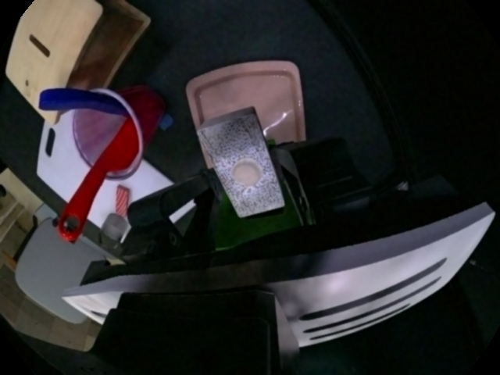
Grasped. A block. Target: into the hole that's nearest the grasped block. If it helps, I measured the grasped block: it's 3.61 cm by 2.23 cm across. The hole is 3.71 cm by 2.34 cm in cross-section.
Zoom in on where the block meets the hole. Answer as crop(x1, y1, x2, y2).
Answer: crop(170, 90, 350, 270)
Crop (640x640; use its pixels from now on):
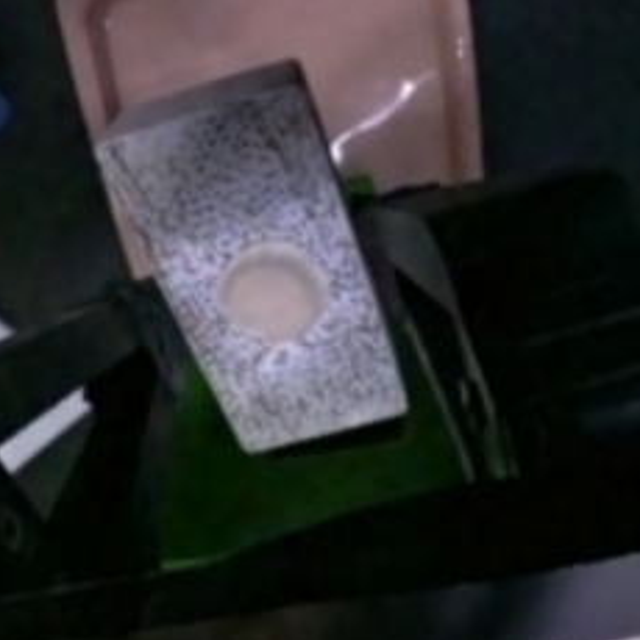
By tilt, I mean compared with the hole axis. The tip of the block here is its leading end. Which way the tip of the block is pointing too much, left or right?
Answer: It points too much to the right.
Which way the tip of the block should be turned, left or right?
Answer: It should be turned to the left.
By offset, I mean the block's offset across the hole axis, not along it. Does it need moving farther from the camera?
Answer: Yes.
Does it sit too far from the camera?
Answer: No.
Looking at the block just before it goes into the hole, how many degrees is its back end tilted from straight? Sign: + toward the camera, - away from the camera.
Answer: -2.6°
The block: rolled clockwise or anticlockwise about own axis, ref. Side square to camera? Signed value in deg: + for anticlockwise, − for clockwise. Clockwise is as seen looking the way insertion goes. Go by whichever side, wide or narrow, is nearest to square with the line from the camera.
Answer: -11.3
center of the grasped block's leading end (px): [324, 402]
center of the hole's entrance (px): [328, 418]
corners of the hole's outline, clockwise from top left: [255, 399], [396, 376], [410, 439], [255, 464]
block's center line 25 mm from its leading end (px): [287, 312]
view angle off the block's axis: 51.4°
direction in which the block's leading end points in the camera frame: [0.33, 0.77, 0.55]
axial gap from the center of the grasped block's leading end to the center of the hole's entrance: 15.5 mm
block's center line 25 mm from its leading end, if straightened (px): [304, 310]
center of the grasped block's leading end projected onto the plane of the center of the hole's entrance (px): [334, 450]
